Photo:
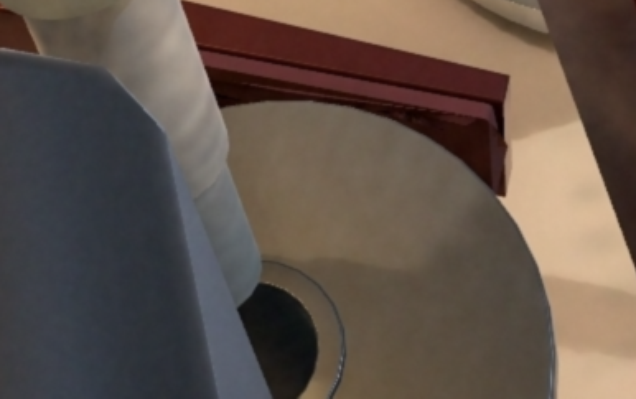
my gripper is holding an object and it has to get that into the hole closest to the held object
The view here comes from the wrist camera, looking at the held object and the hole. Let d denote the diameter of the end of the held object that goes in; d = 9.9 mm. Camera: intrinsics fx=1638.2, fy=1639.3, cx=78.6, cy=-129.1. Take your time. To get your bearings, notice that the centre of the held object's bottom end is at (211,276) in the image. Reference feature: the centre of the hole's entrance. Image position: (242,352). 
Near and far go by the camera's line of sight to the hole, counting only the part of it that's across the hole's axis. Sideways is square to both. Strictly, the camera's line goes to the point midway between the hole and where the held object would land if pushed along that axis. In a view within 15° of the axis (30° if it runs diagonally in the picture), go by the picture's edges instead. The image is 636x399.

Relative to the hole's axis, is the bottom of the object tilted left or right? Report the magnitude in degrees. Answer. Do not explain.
6° left
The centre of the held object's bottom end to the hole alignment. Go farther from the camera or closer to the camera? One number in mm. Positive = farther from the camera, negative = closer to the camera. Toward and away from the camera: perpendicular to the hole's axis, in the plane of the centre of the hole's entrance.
-6.8
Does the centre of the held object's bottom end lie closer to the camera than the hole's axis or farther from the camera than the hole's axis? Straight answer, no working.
Farther
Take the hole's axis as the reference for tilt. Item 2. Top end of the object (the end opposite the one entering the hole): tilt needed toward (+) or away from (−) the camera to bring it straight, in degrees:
3°
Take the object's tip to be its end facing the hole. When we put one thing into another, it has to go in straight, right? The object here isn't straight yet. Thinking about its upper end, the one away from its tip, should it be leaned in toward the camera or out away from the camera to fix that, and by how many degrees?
In toward the camera, 3 degrees.
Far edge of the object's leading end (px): (188,239)
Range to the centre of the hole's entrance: 15.7 cm
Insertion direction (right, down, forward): [0.35, 0.64, 0.68]
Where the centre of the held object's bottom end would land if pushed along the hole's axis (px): (219,289)
